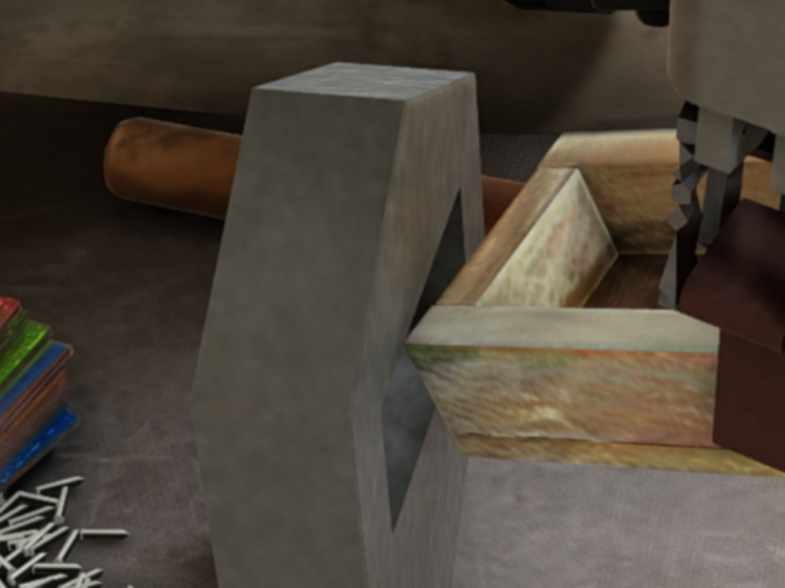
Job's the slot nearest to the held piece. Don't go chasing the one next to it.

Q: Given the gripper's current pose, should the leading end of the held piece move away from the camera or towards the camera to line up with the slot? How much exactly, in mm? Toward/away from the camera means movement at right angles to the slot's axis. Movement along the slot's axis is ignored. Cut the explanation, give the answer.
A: towards, 6.5 mm
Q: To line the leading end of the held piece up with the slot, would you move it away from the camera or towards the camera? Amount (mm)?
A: towards, 6.5 mm
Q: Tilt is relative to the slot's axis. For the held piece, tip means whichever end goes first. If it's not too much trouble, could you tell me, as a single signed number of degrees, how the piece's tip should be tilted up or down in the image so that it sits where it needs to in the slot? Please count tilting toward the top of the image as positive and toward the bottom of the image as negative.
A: +3°
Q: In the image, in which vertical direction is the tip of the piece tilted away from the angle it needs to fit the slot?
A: Down
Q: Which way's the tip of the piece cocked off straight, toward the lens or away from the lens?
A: Away
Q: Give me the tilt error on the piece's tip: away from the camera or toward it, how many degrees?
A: Away from the camera, 27°
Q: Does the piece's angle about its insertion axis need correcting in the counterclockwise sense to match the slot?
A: No.
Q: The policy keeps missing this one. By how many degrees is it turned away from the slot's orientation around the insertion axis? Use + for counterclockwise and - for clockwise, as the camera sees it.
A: 2°
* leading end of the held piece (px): (512, 291)
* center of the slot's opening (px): (427, 356)
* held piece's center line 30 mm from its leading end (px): (611, 292)
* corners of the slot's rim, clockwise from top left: (460, 184), (468, 309), (392, 536), (380, 409)
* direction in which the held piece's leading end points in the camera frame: [-0.74, -0.04, 0.67]
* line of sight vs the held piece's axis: 53 degrees
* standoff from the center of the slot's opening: 18.6 mm
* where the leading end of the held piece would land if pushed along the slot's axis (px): (439, 284)
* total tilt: 27 degrees
